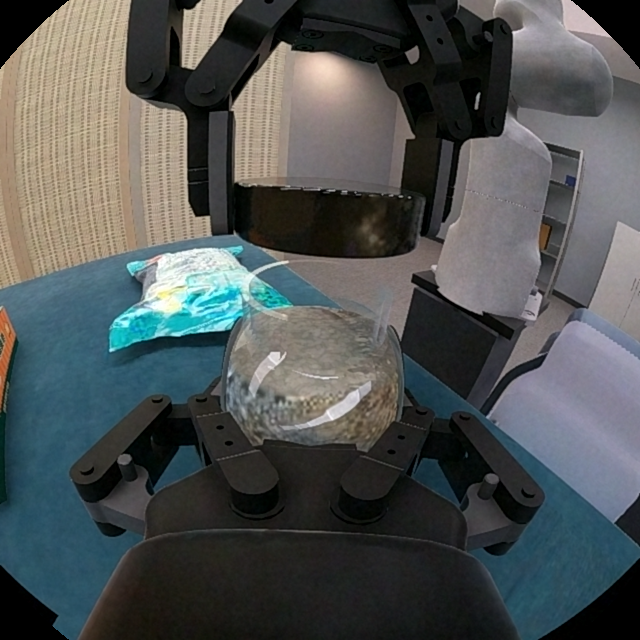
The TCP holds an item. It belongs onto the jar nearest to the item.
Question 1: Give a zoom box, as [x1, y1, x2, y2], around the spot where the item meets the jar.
[170, 130, 470, 430]
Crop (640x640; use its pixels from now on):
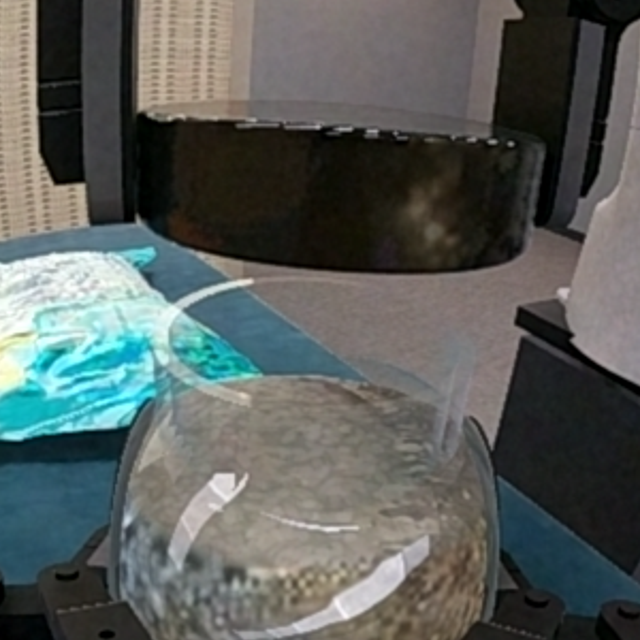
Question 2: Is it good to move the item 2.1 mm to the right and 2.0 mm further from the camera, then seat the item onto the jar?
Not yet. That move goes the wrong way. Move the item 2.1 mm to the left and 2.0 mm further from the camera. Then guide it straight on.
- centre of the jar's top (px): (314, 329)
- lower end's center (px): (335, 212)
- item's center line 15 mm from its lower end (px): (342, 125)
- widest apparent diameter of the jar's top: 322 px
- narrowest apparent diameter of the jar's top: 138 px
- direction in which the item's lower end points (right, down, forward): [-0.06, 0.85, 0.52]
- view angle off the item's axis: 77°
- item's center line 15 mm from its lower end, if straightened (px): (342, 125)
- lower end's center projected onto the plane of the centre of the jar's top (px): (325, 334)
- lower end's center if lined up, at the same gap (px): (323, 209)
